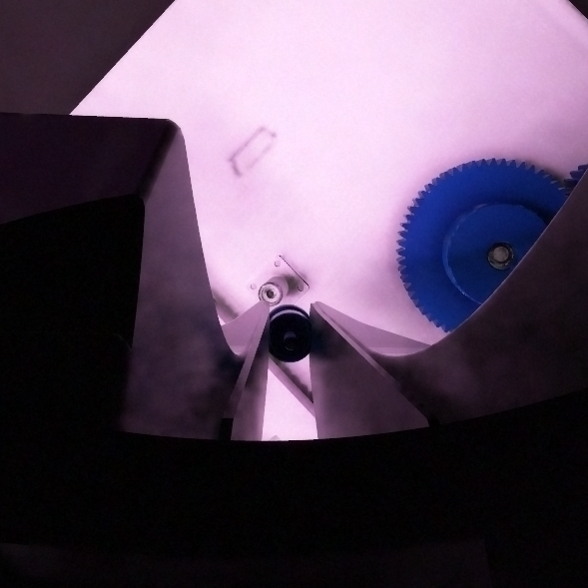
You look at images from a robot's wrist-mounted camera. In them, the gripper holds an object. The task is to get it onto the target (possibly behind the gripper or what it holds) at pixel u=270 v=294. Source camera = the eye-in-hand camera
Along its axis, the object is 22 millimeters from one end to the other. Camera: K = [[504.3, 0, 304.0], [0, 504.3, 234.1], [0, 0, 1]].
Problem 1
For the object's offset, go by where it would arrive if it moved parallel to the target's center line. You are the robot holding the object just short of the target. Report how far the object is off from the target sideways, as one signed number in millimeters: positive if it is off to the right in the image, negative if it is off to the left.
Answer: +10 mm
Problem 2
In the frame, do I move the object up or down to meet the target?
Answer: up
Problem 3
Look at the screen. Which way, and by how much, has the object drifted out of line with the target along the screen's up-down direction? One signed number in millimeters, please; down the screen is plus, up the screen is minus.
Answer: +4 mm
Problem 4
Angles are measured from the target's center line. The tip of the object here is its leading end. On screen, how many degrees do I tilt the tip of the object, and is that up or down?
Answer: 5°, up
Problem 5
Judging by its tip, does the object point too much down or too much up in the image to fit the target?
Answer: down
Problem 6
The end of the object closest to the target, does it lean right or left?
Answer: It leans left.
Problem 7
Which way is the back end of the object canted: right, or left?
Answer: It's canted right.
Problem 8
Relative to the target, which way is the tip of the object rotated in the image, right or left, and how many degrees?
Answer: Left, 10 degrees
